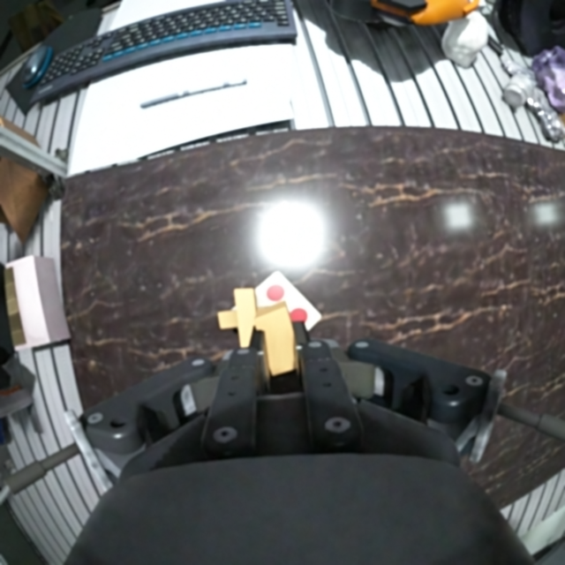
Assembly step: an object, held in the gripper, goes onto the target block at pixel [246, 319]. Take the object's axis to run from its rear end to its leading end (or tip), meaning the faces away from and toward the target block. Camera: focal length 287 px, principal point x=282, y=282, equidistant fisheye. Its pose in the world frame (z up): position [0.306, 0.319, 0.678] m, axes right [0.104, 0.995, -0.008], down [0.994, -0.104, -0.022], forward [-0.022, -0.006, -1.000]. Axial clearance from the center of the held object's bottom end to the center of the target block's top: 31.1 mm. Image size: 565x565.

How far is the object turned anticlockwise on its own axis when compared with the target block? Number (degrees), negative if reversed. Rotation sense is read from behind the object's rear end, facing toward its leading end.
10
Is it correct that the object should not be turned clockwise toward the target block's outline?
No
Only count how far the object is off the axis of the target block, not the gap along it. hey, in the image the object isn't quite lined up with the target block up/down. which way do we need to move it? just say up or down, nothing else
up
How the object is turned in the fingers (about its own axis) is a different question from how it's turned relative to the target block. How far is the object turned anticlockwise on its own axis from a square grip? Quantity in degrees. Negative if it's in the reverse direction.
10
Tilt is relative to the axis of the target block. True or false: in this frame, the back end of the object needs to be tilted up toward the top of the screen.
True
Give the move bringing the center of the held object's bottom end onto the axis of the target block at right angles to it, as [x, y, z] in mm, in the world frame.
[-6.7, -22.2, 0.0]
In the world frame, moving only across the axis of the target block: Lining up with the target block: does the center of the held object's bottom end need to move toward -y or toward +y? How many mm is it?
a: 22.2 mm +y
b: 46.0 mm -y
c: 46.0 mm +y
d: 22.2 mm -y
d
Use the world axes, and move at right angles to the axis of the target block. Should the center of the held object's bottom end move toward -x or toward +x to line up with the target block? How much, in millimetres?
-x, 6.7 mm
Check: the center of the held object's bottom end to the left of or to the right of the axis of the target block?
Right
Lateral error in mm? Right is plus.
22.8 mm
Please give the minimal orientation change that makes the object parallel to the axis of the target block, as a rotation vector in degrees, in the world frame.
[-1, -14, 0]
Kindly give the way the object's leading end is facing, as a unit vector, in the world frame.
[-0.24, 0.02, -0.97]
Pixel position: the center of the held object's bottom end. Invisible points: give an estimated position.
x=279, y=332
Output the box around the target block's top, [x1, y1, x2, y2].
[234, 287, 259, 349]
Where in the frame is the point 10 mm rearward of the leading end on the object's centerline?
x=279, y=339
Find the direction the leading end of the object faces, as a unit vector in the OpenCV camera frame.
[0.00, -0.22, 0.98]
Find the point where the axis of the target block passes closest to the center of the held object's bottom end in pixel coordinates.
x=239, y=324
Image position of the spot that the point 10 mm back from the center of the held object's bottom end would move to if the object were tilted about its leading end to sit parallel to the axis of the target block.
x=278, y=335
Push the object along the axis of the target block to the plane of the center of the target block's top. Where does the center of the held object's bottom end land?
x=280, y=325
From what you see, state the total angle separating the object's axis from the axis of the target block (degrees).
14°
